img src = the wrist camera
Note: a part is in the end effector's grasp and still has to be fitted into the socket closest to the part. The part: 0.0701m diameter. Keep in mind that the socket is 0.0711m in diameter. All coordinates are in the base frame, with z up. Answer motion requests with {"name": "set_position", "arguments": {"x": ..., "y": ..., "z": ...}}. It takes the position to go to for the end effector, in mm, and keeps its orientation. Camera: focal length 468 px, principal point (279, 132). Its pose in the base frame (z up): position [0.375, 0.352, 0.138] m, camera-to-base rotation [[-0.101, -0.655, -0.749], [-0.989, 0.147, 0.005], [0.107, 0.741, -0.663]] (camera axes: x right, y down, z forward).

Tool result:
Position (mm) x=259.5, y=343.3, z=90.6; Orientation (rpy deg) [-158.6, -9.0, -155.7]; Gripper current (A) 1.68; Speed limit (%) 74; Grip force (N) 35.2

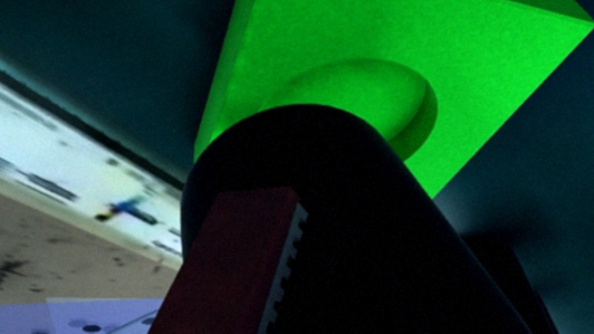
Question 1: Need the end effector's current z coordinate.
90.6

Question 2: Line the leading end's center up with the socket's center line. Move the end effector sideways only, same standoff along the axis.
{"name": "set_position", "arguments": {"x": 250.4, "y": 318.9, "z": 90.6}}
